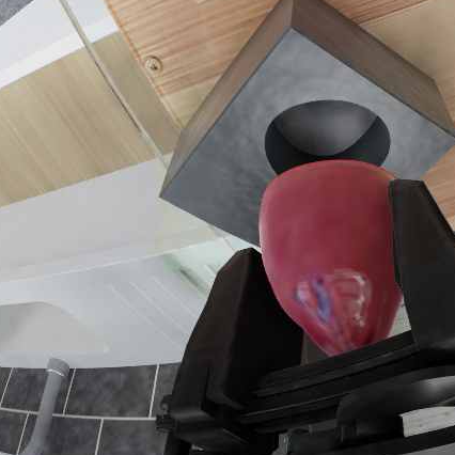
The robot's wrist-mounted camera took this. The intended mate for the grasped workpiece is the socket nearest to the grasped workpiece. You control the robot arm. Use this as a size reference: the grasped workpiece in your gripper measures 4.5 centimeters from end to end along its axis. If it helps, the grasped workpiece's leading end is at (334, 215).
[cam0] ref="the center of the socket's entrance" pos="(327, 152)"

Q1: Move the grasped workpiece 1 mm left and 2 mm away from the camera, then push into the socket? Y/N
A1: Yes. It's already straight, so go ahead.
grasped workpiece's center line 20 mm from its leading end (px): (338, 271)
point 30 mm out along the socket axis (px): (331, 216)
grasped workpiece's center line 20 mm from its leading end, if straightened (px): (338, 270)
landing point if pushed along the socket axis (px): (329, 147)
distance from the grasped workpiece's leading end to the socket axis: 2 mm
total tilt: 1.3°
